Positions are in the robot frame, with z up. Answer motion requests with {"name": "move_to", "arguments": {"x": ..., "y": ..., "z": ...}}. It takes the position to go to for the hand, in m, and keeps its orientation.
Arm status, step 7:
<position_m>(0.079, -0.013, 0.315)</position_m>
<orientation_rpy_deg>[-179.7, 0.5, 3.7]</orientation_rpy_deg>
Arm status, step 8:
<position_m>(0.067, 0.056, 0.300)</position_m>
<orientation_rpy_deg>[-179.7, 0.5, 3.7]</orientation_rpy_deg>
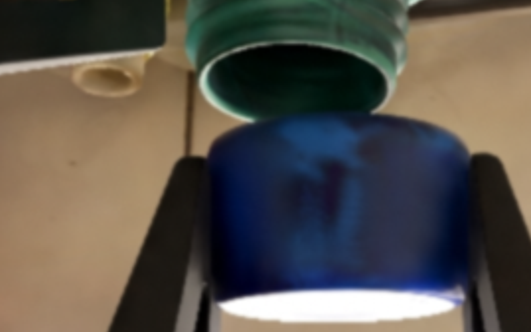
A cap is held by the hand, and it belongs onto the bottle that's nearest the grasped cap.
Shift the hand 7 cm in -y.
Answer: {"name": "move_to", "arguments": {"x": 0.067, "y": -0.014, "z": 0.300}}
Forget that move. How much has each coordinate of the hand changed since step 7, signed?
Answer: (-0.012, 0.069, -0.015)
